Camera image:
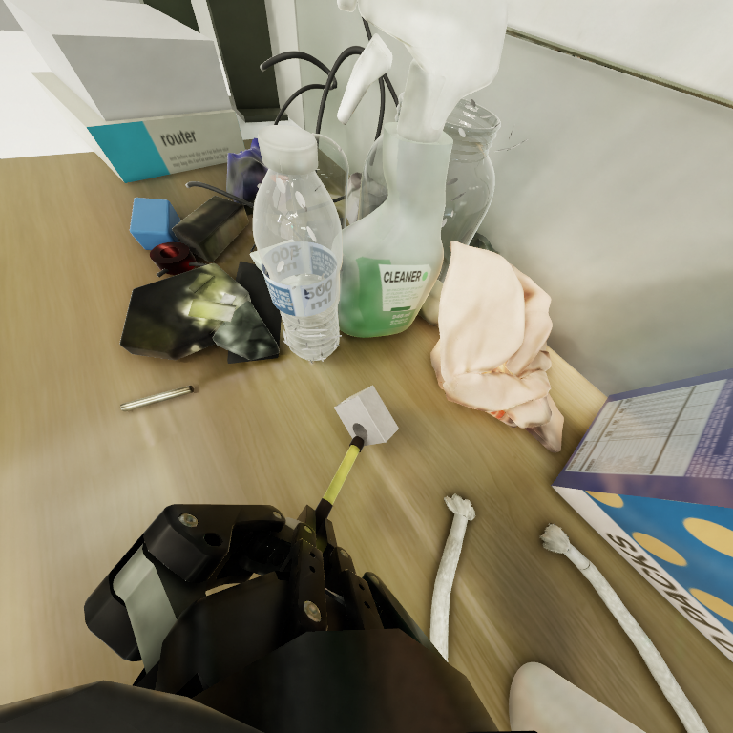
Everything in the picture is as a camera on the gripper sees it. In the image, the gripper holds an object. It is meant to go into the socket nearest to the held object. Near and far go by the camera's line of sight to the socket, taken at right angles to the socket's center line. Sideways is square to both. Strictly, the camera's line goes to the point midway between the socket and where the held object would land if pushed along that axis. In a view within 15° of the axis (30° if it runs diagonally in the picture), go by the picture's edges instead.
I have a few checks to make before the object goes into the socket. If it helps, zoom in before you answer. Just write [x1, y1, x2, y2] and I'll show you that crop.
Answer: [300, 390, 400, 490]
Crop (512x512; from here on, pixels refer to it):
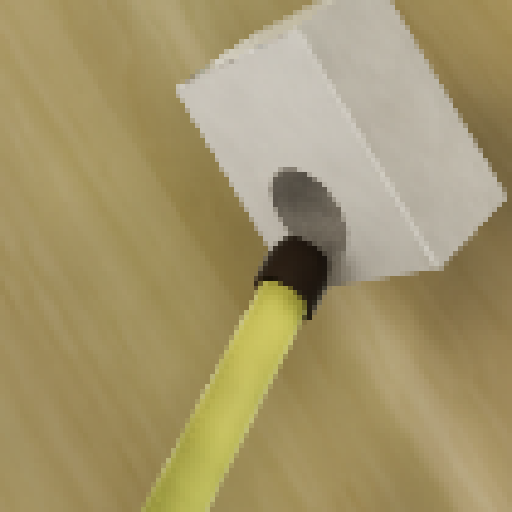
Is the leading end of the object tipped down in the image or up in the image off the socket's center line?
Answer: Up
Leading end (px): (306, 255)
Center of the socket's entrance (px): (308, 213)
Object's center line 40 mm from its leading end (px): (174, 469)
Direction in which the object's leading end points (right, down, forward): [0.48, -0.58, 0.66]
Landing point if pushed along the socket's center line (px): (318, 243)
